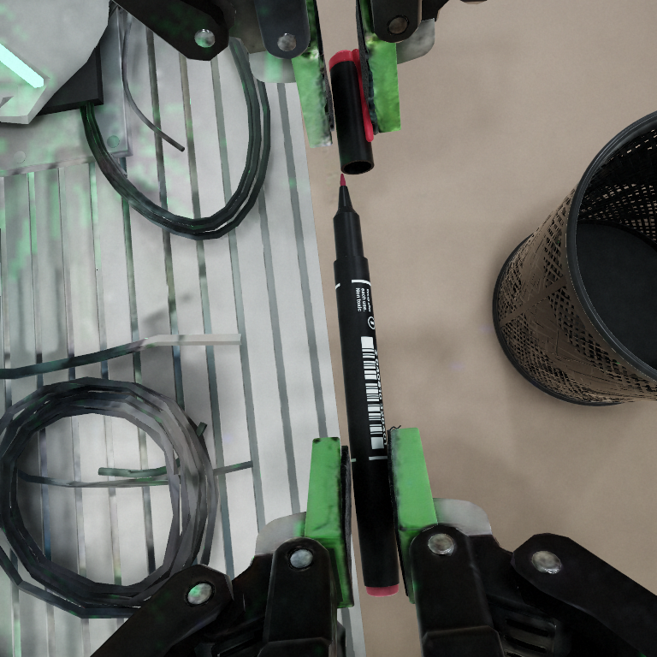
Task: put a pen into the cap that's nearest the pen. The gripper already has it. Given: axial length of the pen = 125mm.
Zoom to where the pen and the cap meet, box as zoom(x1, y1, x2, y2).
zoom(290, 130, 400, 240)
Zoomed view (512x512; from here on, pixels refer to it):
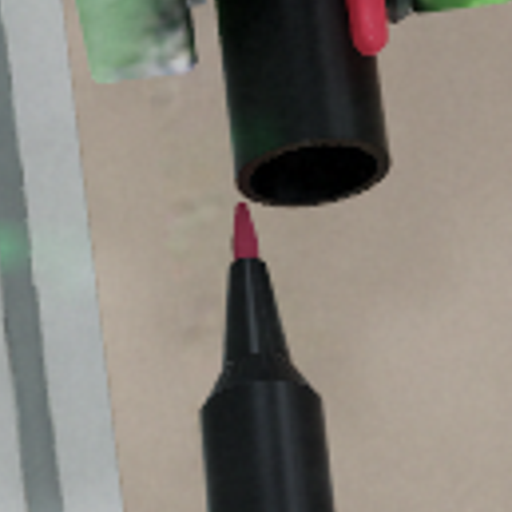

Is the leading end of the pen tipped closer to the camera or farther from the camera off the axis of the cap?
farther

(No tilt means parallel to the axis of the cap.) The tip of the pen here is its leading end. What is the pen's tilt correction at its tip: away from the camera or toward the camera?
The tip needs 8° toward the camera.

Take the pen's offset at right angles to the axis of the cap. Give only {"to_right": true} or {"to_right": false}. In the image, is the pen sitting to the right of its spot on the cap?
{"to_right": false}

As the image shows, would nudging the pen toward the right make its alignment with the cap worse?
No

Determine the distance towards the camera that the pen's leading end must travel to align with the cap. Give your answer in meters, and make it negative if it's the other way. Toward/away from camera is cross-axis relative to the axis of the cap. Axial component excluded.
0.0022
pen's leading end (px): (241, 202)
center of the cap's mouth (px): (313, 174)
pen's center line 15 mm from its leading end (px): (260, 397)
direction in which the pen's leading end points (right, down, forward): [-0.08, -0.96, 0.27]
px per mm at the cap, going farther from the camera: 6.2
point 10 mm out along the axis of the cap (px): (330, 312)

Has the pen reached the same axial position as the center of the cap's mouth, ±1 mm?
yes
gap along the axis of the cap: 0.0003 m
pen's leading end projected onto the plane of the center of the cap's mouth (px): (240, 198)
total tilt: 8 deg
